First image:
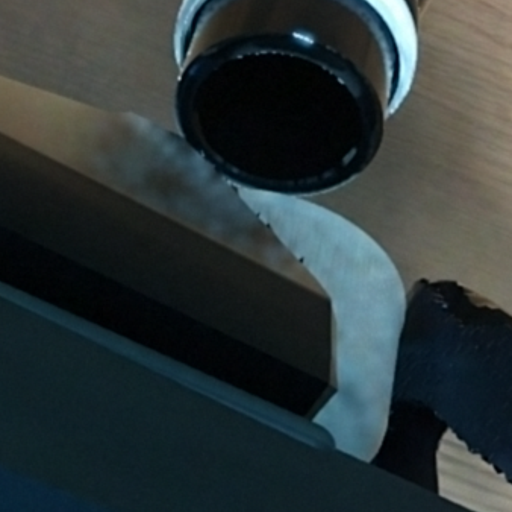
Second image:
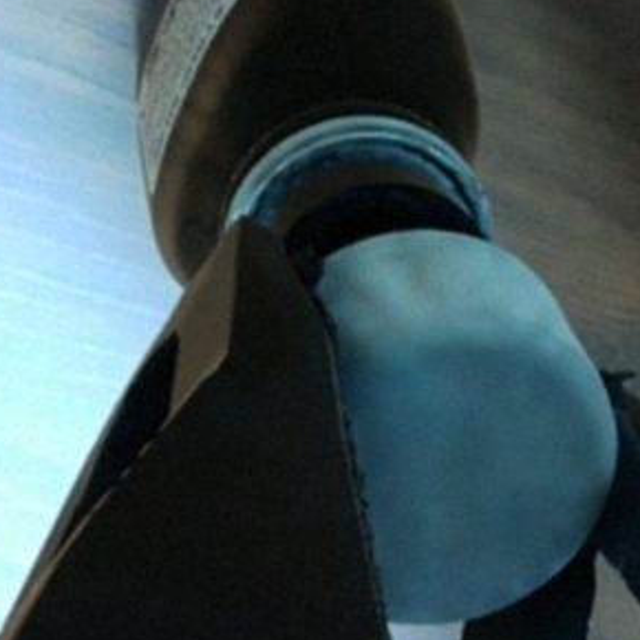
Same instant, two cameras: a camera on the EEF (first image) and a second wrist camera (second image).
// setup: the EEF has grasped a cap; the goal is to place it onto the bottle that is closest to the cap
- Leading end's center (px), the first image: (258, 292)
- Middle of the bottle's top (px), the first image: (276, 123)
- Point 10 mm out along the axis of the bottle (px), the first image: (261, 184)
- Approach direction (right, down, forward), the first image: [0.22, -0.77, 0.59]
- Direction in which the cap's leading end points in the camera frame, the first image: [0.23, -0.77, 0.60]
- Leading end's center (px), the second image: (408, 385)
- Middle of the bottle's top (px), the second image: (381, 297)
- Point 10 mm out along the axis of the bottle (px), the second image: (399, 340)
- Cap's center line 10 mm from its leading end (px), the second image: (433, 442)
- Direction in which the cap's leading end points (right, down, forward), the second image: [-0.23, -0.35, 0.91]
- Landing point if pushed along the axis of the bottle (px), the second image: (363, 278)
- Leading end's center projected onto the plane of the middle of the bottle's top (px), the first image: (291, 139)

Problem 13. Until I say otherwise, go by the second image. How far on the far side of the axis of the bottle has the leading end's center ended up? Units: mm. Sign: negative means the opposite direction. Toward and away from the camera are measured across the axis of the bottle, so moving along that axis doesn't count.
-3
